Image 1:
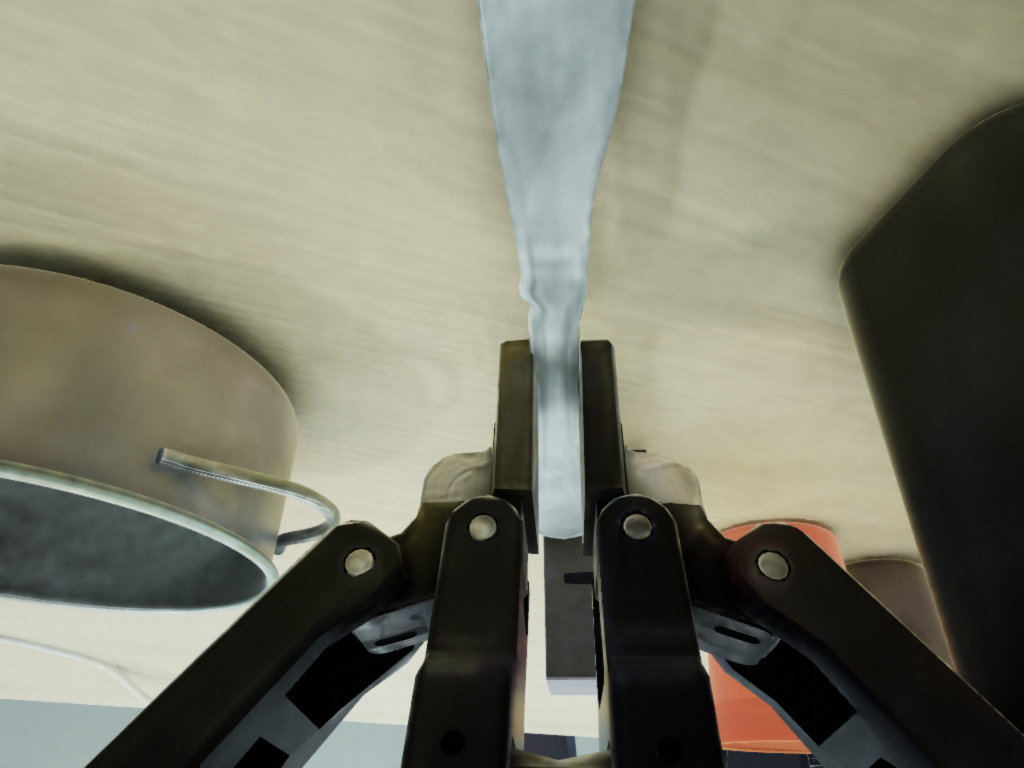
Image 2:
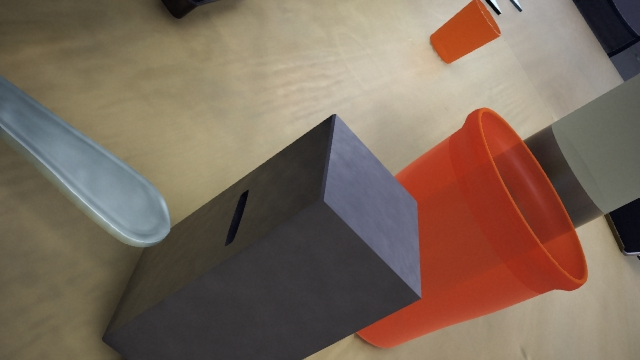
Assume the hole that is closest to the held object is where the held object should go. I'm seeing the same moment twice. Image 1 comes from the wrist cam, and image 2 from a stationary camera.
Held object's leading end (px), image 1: [563, 535]
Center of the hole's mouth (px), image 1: [596, 578]
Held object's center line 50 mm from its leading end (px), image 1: [560, 453]
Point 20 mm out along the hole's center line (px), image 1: [598, 558]
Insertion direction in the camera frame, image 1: [0.09, 0.54, 0.83]
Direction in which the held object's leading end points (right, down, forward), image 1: [0.08, 0.60, 0.80]
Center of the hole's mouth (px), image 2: [237, 216]
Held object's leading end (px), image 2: [166, 234]
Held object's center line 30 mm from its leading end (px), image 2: [60, 151]
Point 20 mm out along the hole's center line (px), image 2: [178, 162]
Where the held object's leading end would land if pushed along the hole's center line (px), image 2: [199, 262]
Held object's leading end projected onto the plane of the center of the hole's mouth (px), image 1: [563, 546]
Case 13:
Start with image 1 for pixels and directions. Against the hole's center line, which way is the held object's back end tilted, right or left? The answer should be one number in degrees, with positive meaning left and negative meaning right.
0
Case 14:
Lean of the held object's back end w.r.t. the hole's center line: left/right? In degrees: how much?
0°
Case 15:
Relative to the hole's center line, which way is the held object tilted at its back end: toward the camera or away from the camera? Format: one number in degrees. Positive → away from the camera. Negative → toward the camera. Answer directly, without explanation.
4
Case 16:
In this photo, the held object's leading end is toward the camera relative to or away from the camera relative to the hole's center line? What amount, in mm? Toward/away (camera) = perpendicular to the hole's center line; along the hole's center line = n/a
Away, 10 mm
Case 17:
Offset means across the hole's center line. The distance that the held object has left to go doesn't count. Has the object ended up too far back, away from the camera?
Yes
